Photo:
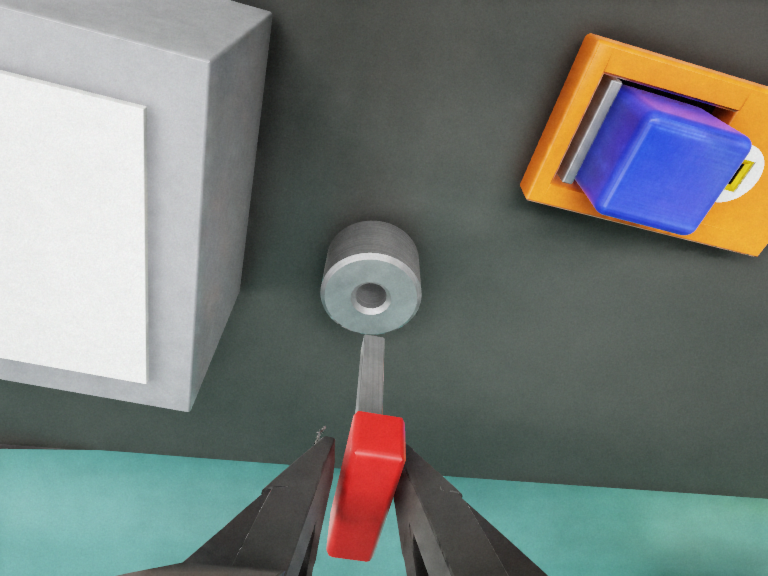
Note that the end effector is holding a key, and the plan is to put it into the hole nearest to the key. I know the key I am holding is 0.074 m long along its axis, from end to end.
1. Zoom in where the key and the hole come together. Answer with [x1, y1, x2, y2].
[300, 270, 470, 440]
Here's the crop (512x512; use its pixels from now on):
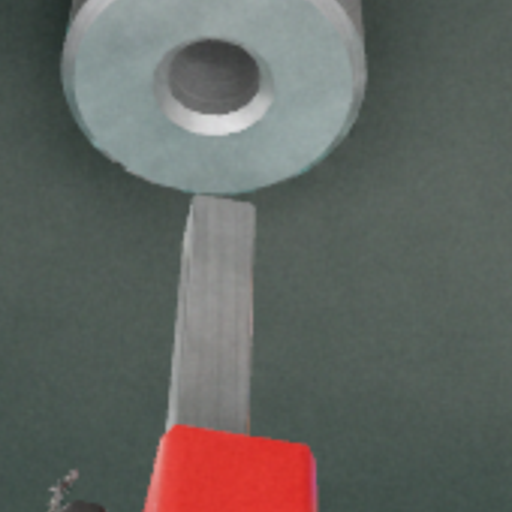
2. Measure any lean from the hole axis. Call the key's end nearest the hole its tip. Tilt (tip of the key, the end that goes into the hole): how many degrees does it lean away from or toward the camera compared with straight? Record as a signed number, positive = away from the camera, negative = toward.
4°
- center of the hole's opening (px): (213, 86)
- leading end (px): (219, 220)
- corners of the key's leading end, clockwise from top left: (194, 190), (255, 201), (243, 249), (182, 239)
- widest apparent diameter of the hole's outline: 115 px
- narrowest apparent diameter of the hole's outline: 91 px
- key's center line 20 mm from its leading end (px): (212, 325)
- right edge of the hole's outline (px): (270, 89)
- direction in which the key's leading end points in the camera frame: [0.02, -0.52, 0.85]
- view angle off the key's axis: 38°
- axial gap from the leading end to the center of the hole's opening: 29.3 mm
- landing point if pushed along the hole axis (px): (225, 84)
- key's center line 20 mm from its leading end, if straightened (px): (214, 333)
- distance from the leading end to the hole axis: 1.8 mm
